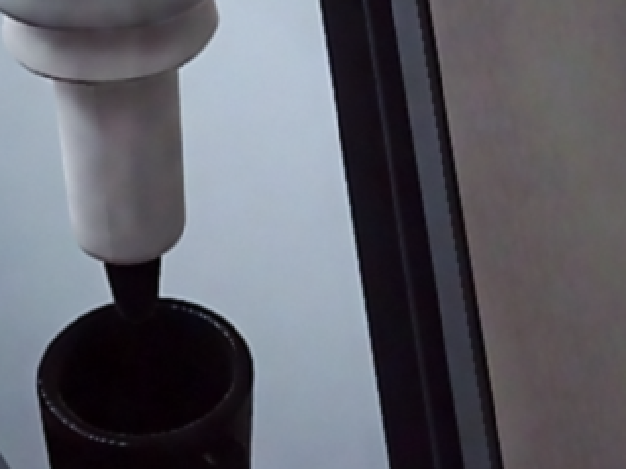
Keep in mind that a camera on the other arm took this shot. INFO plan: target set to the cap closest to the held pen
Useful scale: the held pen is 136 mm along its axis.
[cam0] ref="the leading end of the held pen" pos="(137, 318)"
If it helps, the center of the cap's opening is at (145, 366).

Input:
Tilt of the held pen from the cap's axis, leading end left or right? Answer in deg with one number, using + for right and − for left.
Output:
+1
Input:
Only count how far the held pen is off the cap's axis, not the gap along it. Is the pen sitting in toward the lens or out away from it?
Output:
out
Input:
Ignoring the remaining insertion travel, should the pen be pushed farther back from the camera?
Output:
No.
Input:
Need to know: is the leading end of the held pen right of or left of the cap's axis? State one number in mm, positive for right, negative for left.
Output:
-0.3
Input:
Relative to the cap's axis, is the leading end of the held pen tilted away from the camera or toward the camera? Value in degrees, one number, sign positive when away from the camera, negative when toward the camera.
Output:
0
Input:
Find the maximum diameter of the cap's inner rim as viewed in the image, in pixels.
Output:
178 px
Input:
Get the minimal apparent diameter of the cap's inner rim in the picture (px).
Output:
123 px
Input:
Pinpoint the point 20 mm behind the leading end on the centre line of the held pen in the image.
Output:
(114, 65)
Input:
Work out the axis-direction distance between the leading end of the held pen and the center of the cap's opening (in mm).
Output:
1.6 mm
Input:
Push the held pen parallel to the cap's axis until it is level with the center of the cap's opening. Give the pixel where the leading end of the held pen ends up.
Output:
(138, 336)
